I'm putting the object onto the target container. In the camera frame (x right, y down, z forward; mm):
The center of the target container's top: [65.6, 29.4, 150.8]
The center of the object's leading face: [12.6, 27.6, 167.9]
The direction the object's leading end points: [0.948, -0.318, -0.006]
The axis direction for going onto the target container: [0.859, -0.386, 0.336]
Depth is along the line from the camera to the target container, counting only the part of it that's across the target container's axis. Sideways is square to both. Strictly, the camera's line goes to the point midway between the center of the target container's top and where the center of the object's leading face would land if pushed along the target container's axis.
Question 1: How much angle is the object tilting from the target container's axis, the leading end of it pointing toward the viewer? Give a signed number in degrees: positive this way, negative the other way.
18
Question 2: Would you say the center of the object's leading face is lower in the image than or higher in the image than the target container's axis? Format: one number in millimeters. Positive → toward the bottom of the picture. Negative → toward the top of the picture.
-31.6
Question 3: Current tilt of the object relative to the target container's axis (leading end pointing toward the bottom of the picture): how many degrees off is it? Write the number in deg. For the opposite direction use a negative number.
11
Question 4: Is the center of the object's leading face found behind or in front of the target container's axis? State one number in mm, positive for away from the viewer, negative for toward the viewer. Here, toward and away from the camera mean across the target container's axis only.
24.2
